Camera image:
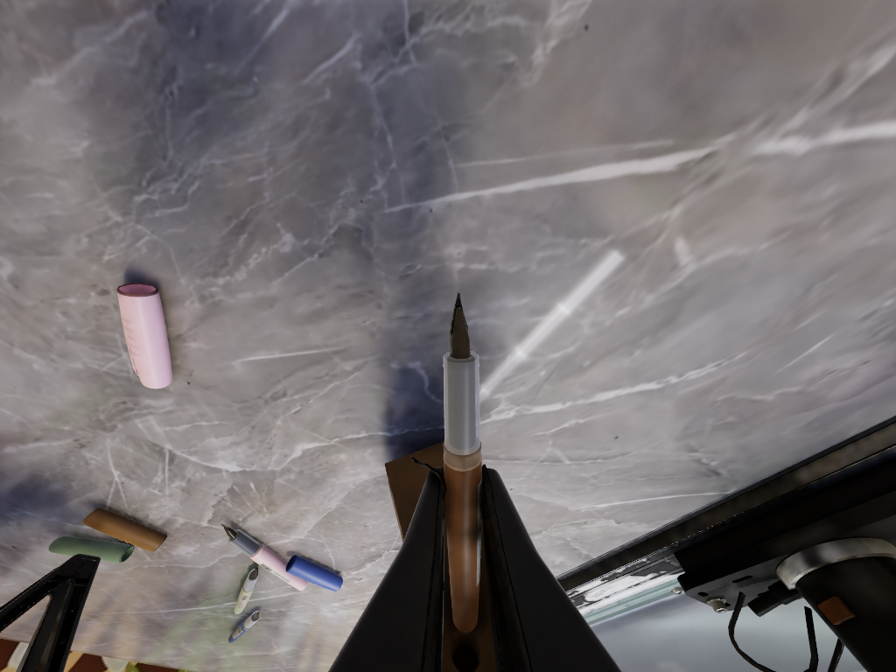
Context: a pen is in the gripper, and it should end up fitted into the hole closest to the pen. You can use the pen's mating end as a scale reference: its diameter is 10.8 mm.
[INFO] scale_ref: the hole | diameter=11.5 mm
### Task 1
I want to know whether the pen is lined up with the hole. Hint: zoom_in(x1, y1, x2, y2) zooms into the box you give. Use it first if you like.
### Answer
zoom_in(390, 512, 550, 672)
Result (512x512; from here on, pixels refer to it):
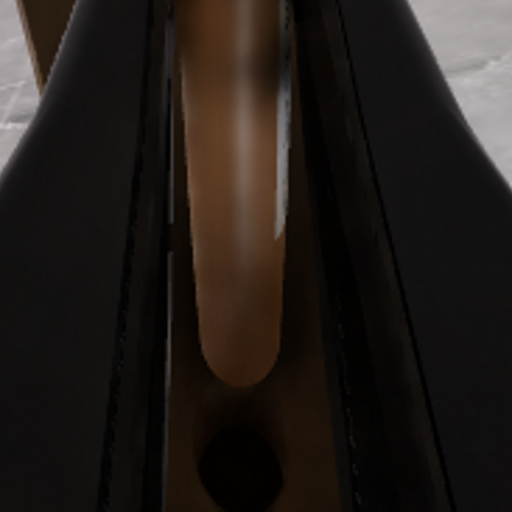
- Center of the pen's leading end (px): [239, 343]

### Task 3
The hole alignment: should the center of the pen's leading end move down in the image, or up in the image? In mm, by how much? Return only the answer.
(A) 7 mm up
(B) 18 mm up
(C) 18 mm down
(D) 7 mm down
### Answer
D
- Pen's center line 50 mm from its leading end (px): [235, 29]
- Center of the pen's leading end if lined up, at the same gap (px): [241, 431]
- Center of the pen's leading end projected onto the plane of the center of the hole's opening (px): [239, 351]

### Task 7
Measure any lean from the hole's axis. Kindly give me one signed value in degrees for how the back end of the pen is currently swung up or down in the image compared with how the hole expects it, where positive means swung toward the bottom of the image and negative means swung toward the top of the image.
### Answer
-12°

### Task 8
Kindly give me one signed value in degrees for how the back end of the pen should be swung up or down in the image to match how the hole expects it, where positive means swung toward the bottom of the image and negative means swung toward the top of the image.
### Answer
+12°
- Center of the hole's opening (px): [241, 438]

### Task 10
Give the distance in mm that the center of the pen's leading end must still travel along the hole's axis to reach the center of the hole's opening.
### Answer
Unclear when looking along the axis: probably 0 to 10 mm. A side view would help.
